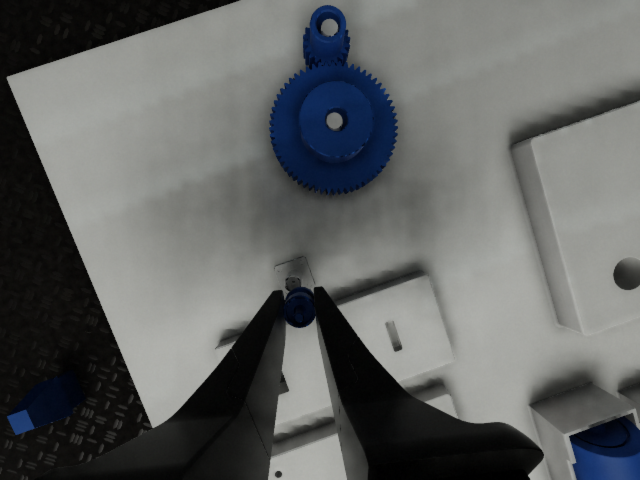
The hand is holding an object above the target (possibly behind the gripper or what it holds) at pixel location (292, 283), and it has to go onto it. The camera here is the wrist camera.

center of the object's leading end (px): [300, 301]
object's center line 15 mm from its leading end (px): [299, 311]
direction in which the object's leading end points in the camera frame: [-0.05, -0.03, 1.00]
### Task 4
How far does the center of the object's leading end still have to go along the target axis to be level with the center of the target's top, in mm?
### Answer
Hard to tell when looking along the axis: about 0 to 10 mm. A side view would help.
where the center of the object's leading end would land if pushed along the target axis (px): [300, 301]
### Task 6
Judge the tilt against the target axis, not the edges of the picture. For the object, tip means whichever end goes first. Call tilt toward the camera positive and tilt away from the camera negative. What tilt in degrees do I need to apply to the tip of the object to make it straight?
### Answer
+2°
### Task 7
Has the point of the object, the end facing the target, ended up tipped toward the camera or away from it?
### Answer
Away from it
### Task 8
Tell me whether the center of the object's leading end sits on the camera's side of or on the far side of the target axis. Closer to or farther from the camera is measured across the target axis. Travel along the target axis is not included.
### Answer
far side
